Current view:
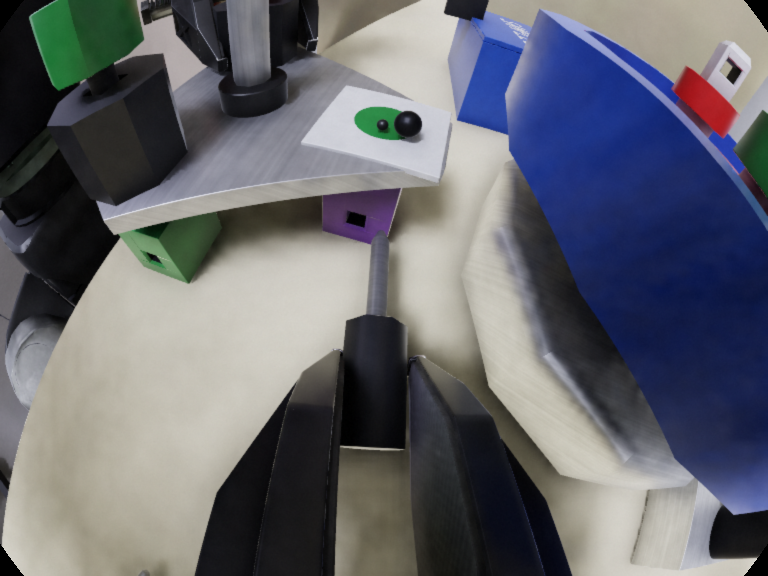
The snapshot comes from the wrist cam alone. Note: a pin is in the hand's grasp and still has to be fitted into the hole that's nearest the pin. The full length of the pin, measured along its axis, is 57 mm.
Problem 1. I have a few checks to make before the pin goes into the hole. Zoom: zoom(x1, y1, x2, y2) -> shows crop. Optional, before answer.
zoom(300, 200, 480, 380)
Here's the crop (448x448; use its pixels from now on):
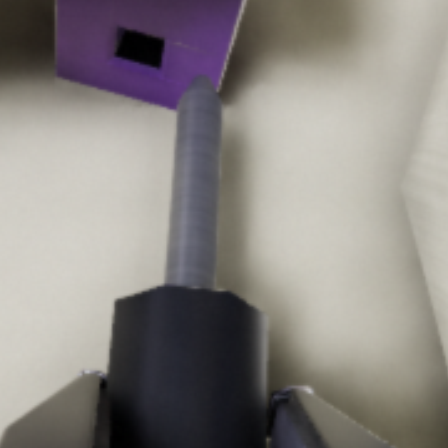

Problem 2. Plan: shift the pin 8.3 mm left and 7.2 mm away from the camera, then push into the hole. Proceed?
No. Swing the pin's rear end 11° left and 4° away from the camera, pivoting on its leading end. Then make that move, and slide it straight in.
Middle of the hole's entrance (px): (137, 51)
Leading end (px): (202, 78)
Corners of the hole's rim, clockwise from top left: (115, 28), (163, 40), (159, 73), (113, 60)
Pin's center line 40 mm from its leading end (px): (182, 427)
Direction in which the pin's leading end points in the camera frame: [0.04, -0.86, 0.51]
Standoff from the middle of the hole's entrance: 6.5 mm
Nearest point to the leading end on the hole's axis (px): (122, 89)
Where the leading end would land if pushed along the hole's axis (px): (215, 38)
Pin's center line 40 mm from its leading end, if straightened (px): (93, 415)
